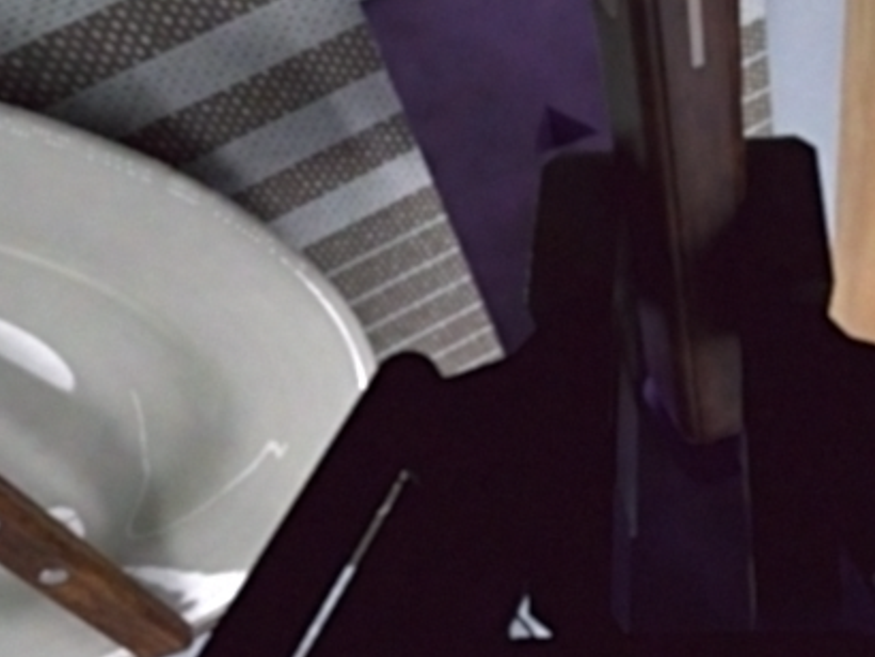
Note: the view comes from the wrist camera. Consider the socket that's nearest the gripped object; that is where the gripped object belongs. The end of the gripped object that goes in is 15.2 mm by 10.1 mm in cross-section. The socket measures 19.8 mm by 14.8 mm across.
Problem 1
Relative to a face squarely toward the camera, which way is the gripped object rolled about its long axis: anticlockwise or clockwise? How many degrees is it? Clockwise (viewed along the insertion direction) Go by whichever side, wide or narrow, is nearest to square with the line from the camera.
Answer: anticlockwise, 20.7°
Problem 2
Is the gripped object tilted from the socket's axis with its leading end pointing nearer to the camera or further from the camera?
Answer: nearer
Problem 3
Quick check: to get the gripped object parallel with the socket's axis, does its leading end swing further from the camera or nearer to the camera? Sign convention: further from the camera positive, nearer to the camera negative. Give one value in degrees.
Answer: +8.5
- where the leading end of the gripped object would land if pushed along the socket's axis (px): [699, 414]
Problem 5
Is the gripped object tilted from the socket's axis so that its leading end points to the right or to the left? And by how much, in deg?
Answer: right, 1.5°
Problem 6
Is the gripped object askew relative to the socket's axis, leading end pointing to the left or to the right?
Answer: right
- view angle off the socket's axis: 27.7°
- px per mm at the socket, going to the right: 7.2
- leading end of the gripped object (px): [699, 405]
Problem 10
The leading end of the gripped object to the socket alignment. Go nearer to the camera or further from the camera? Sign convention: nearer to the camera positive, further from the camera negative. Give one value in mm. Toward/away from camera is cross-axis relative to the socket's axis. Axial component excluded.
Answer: -0.3
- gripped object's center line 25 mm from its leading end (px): [688, 273]
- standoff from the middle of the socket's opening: 2.5 mm
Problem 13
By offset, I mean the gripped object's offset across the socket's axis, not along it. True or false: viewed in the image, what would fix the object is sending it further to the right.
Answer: True
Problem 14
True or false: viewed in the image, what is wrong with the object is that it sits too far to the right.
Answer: False
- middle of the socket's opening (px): [711, 412]
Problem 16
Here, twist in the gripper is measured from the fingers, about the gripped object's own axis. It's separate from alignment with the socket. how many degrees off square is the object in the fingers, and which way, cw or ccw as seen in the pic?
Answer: 24.3° ccw
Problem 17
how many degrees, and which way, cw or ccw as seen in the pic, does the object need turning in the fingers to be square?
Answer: 24.3° cw
